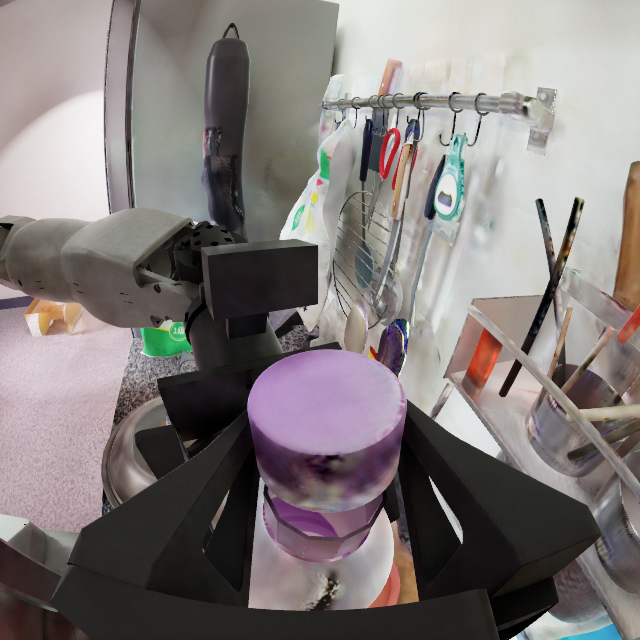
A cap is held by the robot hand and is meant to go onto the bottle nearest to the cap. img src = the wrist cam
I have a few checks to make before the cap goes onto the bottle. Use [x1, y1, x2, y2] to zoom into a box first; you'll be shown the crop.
[190, 290, 480, 580]
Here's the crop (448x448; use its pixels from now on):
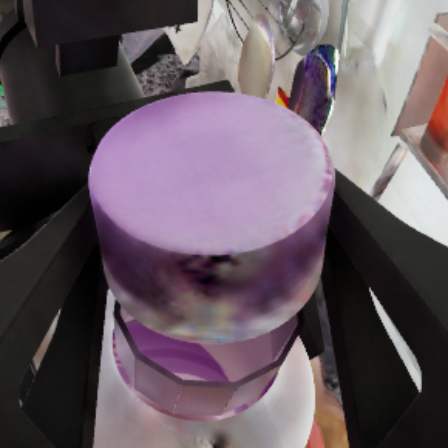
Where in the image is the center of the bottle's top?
(211, 300)
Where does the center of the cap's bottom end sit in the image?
(212, 249)
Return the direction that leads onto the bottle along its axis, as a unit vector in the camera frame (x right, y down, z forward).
[-0.10, 0.83, 0.55]
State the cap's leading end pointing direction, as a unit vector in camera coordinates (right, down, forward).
[0.03, 0.87, 0.48]
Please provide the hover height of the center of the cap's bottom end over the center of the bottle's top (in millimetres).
6.1 mm
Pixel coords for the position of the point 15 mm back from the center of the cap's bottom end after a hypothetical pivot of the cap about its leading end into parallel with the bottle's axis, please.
(221, 209)
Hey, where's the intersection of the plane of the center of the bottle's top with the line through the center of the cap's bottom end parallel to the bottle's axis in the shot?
(209, 263)
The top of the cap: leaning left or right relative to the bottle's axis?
left
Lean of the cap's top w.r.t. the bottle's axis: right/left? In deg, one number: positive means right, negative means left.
-8
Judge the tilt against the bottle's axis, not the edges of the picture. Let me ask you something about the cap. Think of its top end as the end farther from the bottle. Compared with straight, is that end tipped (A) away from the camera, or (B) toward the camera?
A
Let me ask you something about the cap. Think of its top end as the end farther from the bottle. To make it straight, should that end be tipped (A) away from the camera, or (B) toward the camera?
B
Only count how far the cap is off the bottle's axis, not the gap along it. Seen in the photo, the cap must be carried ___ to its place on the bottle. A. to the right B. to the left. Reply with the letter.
A
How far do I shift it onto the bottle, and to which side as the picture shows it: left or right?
2.4 mm to the right
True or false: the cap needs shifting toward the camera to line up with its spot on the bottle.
True
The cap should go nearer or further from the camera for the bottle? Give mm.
Nearer, 9.7 mm.
